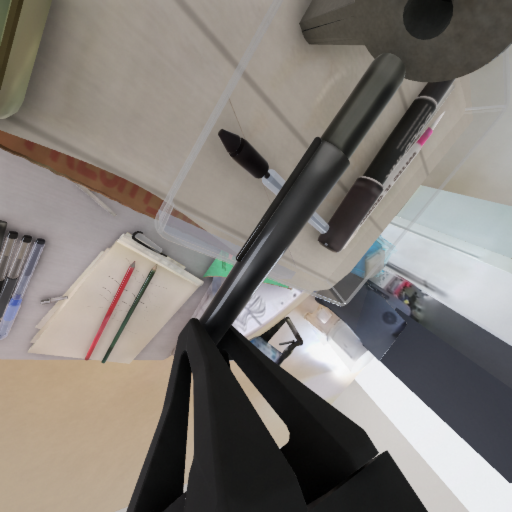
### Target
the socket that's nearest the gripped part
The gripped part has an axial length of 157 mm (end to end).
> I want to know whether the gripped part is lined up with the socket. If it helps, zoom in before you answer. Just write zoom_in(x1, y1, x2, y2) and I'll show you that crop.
zoom_in(280, 0, 510, 230)
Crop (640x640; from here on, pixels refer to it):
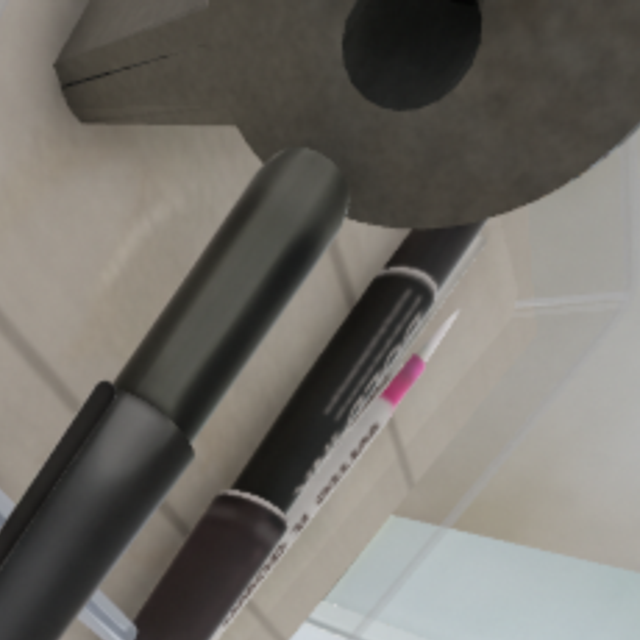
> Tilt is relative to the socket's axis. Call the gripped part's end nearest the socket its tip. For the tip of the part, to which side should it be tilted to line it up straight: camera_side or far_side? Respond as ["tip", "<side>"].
["tip", "far_side"]
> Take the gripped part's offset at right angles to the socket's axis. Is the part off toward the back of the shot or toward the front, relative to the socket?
Toward the back
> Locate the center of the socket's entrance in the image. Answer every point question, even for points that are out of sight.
(407, 43)
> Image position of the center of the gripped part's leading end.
(311, 181)
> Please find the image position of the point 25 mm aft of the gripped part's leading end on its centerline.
(176, 377)
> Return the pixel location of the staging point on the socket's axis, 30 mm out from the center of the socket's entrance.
(225, 310)
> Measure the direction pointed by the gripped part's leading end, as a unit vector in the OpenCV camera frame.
[0.54, -0.79, -0.29]
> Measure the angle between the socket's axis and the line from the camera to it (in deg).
47.5
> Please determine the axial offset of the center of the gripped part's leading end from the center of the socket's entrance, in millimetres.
9.6
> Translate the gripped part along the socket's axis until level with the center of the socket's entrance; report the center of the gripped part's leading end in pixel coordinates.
(366, 100)
